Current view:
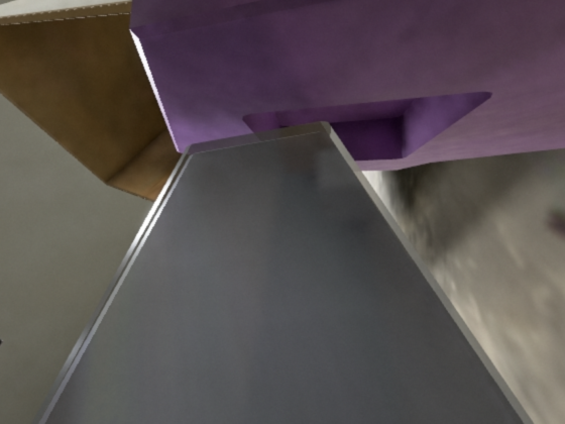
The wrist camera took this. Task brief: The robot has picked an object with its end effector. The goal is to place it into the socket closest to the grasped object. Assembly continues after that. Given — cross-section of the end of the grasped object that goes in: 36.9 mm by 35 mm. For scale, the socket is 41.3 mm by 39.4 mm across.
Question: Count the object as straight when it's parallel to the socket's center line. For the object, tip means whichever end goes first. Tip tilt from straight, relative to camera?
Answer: 16° away from the camera.

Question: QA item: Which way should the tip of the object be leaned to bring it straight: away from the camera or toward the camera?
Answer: The tip should be leaned 16° toward the camera.

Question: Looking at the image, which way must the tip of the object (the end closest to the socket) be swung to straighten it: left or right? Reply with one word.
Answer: right

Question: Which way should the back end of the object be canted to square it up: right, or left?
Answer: It should be canted left.

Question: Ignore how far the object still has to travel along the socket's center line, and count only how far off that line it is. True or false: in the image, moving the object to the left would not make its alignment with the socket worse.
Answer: False

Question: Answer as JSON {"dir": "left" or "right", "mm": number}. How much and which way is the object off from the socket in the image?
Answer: {"dir": "left", "mm": 18.2}

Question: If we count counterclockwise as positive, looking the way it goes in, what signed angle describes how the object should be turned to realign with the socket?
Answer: 3°

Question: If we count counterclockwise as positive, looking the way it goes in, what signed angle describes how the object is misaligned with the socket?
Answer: -3°
